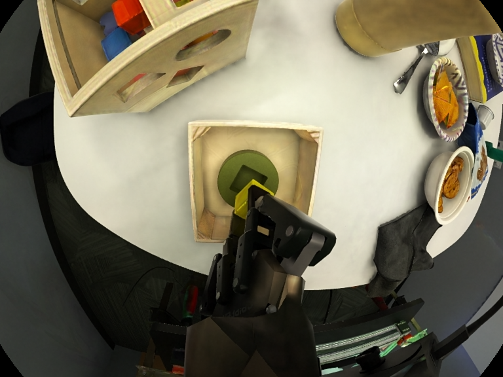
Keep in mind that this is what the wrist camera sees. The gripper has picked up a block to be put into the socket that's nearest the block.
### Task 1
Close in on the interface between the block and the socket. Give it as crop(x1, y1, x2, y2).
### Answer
crop(200, 130, 300, 230)
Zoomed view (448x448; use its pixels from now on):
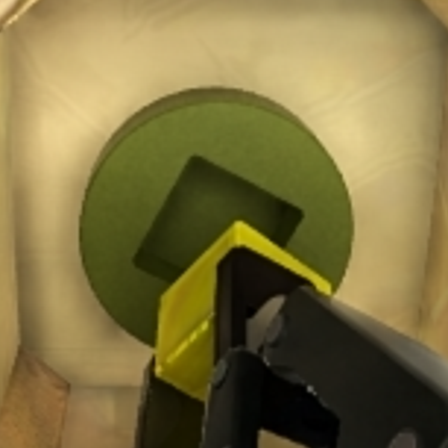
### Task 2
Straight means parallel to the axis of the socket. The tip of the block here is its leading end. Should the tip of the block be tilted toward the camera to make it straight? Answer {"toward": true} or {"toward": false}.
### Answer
{"toward": false}
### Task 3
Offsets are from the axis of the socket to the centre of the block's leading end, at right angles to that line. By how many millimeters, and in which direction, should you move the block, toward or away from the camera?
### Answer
6.4 mm toward the camera
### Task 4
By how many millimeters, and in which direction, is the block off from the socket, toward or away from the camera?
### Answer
6.4 mm away from the camera
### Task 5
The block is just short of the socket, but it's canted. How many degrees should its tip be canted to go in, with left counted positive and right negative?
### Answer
+7°
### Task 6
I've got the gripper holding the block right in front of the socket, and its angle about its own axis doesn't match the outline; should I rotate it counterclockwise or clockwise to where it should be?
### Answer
Rotate it 10° counterclockwise.
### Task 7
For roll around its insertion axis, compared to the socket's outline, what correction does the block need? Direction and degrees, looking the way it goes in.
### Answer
Counterclockwise 10°
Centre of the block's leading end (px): (245, 291)
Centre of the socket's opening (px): (217, 238)
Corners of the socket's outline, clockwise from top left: (192, 151), (306, 212), (241, 319), (129, 264)
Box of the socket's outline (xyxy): [129, 151, 306, 319]
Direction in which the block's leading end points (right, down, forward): [-0.01, -0.58, 0.82]
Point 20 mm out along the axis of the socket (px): (223, 265)
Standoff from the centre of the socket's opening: 23.3 mm
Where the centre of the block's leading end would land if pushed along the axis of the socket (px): (236, 257)
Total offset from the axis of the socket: 7.5 mm
